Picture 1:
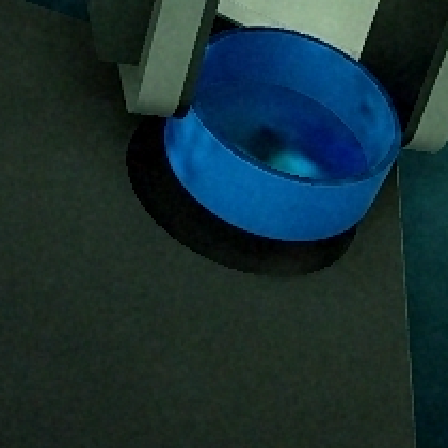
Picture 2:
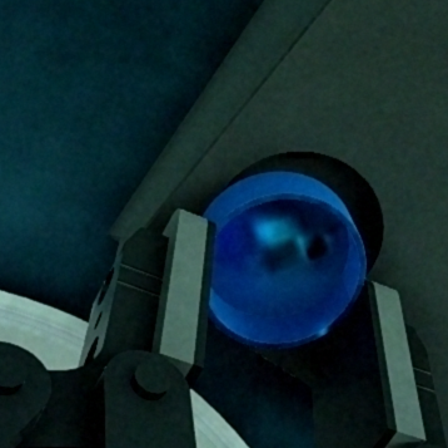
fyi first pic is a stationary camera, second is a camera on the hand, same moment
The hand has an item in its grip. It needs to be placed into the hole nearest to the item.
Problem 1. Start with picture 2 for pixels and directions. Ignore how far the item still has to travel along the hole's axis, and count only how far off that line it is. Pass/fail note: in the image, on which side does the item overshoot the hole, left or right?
Left
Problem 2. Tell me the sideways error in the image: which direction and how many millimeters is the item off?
Left, 4.5 mm
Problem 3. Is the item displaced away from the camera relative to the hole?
Yes
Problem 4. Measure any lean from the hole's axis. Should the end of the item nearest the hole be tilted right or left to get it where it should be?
right
